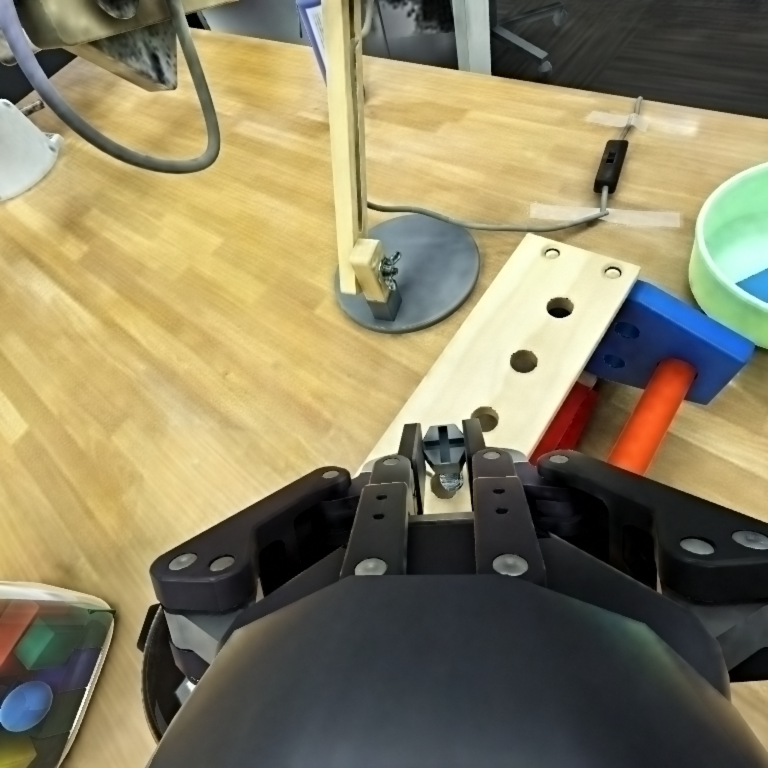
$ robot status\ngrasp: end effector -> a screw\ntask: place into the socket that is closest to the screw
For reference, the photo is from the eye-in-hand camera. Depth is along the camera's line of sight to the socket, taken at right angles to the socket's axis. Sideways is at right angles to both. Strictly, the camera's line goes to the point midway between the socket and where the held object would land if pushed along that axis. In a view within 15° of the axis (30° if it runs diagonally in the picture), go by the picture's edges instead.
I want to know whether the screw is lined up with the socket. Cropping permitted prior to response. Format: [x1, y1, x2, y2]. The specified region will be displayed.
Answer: [410, 430, 510, 530]
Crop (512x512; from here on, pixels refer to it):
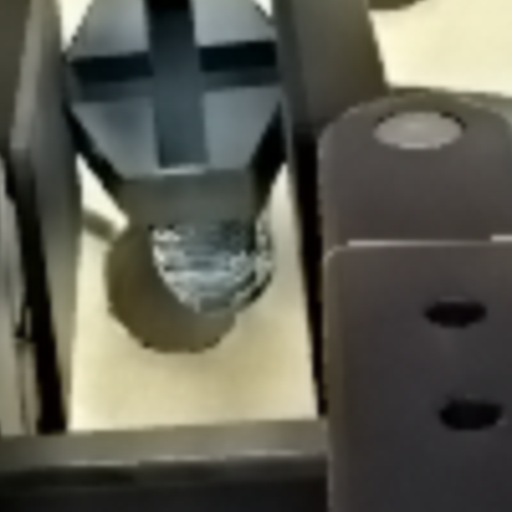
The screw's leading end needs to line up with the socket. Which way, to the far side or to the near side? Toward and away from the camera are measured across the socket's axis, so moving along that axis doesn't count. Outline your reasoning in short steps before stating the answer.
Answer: Lower end at (221, 281), socket at (177, 277)
Gap along the axis ≈ 2.0 mm
Pushed straight in, it lands at (224, 286)
Its miss has a component of 28.2 px to the near side
Scale that way ≈ 10.26 px/mm
Offset = 28.2 / 10.26 = 2.7 mm
So: Far side
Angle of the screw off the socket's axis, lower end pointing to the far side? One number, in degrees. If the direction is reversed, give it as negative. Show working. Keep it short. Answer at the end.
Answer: Lower end at (221, 281)
50 mm back along its center line: (175, 78)
If it were straight, that would be at (149, 117)
The difference has a component of 24.9 px to the far side
At about 12.37 px/mm, that's 24.9 / 12.37 = 2.0 mm
Its back end leans asin(2.0 / 50) = 2° that way, so its lower end points to the near side
So: -2
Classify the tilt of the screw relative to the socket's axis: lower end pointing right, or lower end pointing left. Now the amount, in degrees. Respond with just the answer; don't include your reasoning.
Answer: 4° left
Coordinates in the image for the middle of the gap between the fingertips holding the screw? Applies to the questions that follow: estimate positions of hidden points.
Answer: (171, 77)
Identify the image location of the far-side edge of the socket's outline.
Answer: (146, 211)
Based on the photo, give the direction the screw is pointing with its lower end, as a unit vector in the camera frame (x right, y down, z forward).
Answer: [0.20, 0.51, 0.84]
